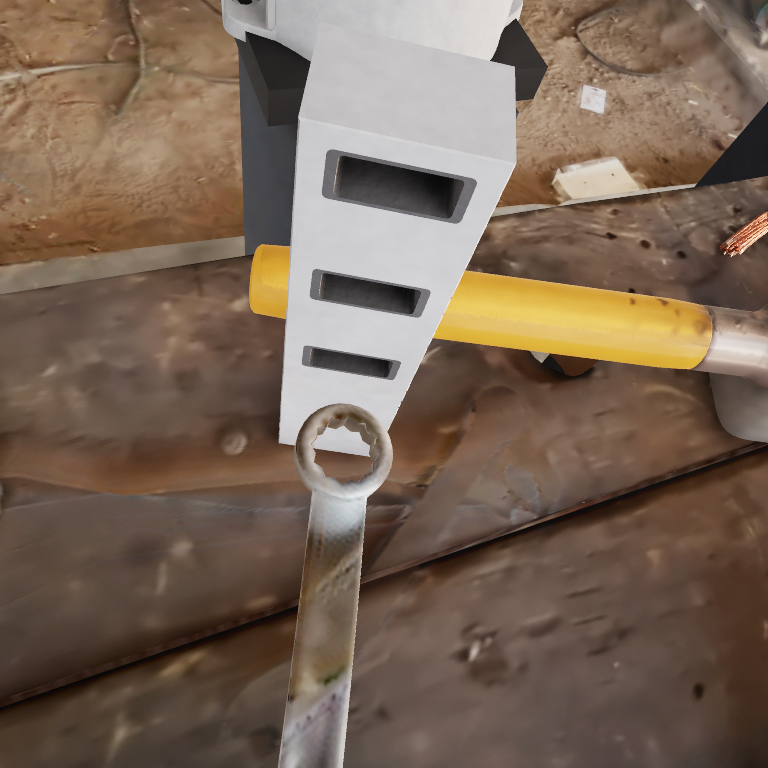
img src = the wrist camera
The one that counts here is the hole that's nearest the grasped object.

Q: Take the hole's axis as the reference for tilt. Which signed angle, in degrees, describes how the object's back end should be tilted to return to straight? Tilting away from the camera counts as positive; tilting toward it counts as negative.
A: -5°
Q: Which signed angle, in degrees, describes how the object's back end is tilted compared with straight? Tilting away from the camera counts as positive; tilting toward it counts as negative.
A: +5°
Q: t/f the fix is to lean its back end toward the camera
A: true
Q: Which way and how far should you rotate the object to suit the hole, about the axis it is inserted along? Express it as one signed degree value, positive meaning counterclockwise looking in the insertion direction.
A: +3°
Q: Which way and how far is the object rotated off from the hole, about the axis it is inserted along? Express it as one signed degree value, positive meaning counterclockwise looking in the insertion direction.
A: -3°
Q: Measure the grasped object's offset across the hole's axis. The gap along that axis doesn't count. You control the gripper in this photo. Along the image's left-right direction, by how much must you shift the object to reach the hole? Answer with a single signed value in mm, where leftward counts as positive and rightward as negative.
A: -1.7 mm
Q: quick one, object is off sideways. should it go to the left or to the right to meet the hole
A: to the right
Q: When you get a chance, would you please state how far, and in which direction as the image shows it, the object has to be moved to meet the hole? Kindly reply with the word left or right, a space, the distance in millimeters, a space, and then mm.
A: right 1.7 mm
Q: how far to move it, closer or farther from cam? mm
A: closer, 5.7 mm
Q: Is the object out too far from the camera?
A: Yes
